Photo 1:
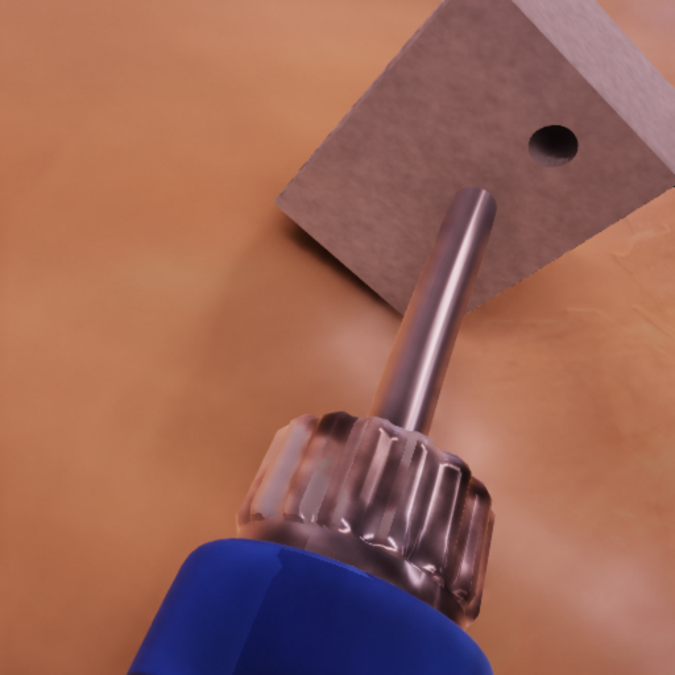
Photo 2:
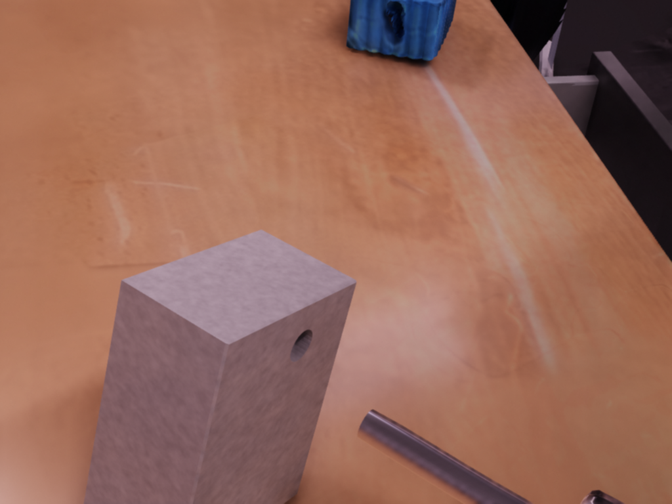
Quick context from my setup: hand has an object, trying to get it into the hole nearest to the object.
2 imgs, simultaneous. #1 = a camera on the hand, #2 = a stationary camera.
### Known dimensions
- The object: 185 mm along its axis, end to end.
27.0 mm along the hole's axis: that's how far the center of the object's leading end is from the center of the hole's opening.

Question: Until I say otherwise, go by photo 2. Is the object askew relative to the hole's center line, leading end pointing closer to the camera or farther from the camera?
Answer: Closer
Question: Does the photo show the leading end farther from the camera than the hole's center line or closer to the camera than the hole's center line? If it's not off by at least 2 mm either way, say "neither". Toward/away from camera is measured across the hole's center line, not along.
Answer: Closer
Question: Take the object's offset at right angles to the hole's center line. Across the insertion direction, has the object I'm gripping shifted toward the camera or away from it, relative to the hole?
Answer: It has shifted toward the camera.
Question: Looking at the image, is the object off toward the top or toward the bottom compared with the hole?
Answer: It's off toward the bottom of the image.
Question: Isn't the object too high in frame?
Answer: No
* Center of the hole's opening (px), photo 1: (552, 146)
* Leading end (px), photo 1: (473, 205)
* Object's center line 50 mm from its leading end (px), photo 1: (393, 453)
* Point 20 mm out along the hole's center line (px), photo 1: (534, 201)
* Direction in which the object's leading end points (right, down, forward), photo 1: [0.33, -0.74, 0.59]
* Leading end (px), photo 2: (365, 423)
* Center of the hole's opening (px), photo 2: (301, 345)
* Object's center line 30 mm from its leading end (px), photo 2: (475, 486)
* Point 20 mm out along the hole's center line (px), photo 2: (364, 382)
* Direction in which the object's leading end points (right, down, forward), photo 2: [-0.84, -0.43, 0.34]
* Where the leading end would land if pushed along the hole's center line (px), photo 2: (278, 370)
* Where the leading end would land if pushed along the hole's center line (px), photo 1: (506, 132)
